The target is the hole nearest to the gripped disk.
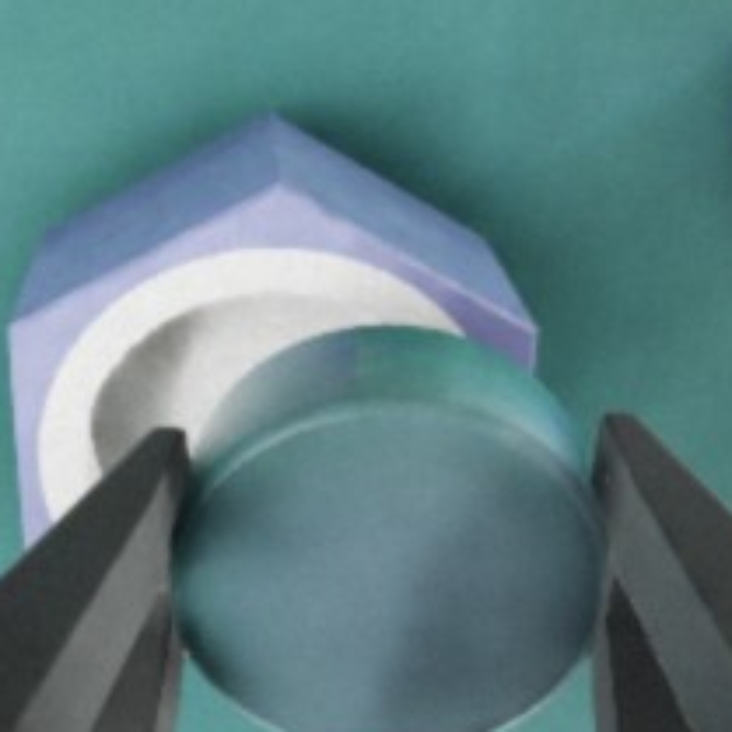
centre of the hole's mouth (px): (273, 467)
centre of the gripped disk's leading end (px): (387, 505)
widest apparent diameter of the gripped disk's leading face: 401 px
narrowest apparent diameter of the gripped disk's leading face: 336 px
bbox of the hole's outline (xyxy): [82, 292, 460, 618]
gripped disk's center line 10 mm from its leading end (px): (388, 565)
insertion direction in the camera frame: [-0.12, -0.28, 0.95]
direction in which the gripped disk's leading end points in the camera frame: [0.00, -0.28, 0.96]
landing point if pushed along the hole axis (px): (373, 446)

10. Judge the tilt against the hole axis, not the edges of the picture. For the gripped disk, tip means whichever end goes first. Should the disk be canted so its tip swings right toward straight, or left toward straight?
Left

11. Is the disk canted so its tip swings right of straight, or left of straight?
Right
